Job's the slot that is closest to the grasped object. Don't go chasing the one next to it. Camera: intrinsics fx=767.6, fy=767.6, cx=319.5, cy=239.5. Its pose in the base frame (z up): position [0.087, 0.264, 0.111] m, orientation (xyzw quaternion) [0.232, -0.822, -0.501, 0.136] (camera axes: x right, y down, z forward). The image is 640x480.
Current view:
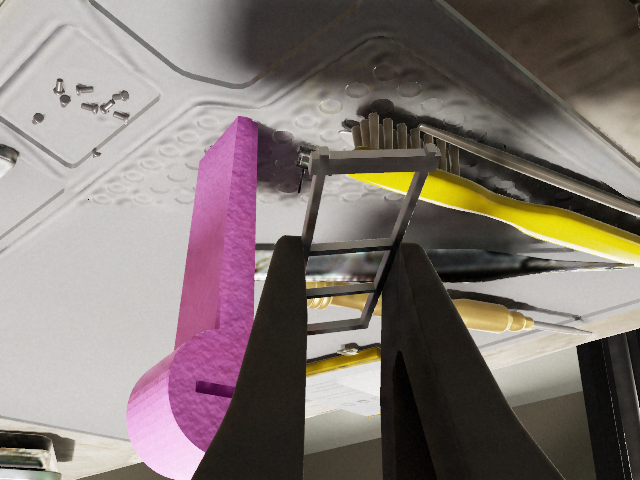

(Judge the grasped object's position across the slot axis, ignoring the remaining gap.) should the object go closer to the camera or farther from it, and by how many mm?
closer to the camera, 2 mm
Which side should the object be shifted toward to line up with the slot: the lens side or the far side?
the lens side
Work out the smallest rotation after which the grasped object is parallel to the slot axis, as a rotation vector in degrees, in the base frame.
[-12, 0, -23]
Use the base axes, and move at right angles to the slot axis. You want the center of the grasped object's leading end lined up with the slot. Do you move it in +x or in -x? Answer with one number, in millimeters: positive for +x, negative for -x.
1
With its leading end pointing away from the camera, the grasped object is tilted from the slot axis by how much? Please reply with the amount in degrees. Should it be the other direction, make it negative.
12
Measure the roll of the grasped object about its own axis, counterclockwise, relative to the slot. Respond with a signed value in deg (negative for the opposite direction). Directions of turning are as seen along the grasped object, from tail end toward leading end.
7
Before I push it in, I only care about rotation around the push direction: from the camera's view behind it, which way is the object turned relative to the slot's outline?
Counterclockwise
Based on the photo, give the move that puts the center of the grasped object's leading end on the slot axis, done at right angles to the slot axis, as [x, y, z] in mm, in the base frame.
[0.8, 0.0, 2.0]
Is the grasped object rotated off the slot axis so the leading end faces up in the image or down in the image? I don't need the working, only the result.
down
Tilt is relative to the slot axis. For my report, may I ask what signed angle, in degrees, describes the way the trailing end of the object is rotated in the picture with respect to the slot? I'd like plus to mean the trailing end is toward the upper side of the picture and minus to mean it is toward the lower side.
+23°
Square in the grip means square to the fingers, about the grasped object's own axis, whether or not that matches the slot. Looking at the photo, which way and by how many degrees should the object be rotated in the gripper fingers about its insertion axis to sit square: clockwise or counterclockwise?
clockwise, 9°
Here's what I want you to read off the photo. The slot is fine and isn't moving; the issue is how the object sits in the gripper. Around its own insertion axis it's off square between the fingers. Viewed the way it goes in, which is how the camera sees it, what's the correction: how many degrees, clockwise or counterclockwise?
9 degrees clockwise
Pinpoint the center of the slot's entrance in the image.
(231,392)
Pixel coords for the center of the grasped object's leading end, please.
(325,331)
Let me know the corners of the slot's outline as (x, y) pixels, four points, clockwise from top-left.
(196,380), (265,392), (264,403), (195,392)
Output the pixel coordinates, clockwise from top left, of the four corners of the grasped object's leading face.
(282,331), (365,324), (367,332), (283,339)
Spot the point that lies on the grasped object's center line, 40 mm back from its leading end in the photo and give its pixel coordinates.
(372,162)
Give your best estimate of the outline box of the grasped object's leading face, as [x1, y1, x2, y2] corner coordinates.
[282, 324, 367, 339]
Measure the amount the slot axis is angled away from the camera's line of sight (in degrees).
29 degrees
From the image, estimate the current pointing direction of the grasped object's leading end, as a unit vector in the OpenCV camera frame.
[-0.14, 0.62, 0.77]
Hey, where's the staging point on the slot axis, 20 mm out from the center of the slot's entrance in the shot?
(279,365)
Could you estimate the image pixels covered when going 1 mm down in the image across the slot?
5.1
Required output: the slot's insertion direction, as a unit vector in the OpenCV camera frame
[-0.52, 0.39, 0.76]
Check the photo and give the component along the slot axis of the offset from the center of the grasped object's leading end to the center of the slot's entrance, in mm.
34 mm
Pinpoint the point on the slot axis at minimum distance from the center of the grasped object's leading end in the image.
(320,342)
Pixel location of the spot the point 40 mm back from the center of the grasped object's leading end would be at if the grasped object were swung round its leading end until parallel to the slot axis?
(491,236)
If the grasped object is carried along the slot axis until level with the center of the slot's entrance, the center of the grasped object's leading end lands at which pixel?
(235,382)
